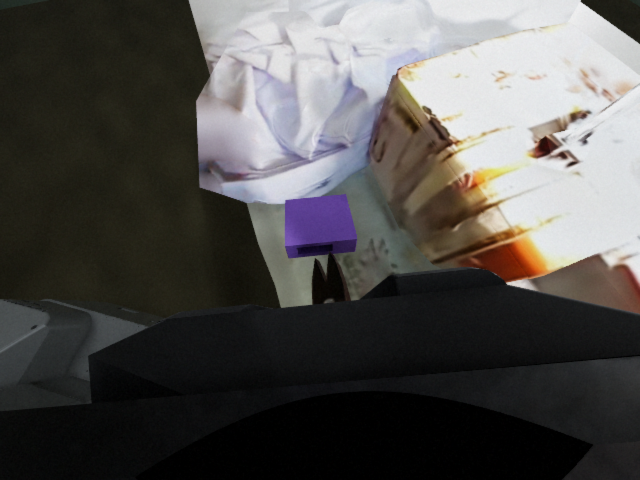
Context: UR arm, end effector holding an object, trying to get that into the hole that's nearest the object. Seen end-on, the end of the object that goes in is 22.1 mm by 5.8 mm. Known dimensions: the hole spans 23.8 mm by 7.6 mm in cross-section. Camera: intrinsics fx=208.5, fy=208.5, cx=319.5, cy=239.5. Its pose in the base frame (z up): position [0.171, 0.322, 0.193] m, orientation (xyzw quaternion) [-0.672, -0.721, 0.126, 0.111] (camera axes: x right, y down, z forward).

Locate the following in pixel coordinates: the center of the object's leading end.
(324, 255)

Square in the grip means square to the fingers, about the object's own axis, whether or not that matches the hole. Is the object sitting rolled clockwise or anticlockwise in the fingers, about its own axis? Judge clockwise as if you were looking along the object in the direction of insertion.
Anticlockwise

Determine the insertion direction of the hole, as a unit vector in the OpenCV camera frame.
[-0.09, -0.78, 0.61]

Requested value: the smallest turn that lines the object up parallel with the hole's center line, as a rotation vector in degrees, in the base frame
[0, 0, 0]

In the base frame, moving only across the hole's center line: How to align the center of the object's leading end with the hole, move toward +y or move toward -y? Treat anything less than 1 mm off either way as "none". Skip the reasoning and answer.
-y

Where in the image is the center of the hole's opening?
(315, 249)

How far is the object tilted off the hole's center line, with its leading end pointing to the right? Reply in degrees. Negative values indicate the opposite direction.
0

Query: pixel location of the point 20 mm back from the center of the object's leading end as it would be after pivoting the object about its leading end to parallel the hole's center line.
(327, 283)

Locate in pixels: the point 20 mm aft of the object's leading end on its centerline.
(328, 283)

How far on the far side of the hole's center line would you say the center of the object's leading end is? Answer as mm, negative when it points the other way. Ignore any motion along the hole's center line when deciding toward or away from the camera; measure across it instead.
3

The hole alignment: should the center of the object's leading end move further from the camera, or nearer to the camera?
Nearer

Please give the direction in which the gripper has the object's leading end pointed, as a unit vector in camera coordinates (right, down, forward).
[-0.10, -0.78, 0.62]

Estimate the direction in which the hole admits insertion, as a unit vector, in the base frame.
[-0.93, -0.16, -0.32]

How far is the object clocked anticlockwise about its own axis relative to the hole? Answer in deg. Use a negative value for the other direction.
30

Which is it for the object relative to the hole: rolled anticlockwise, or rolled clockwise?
Anticlockwise

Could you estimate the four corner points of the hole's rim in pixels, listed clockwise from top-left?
(296, 247), (332, 244), (332, 250), (297, 254)

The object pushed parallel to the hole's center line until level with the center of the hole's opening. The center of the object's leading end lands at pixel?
(323, 251)
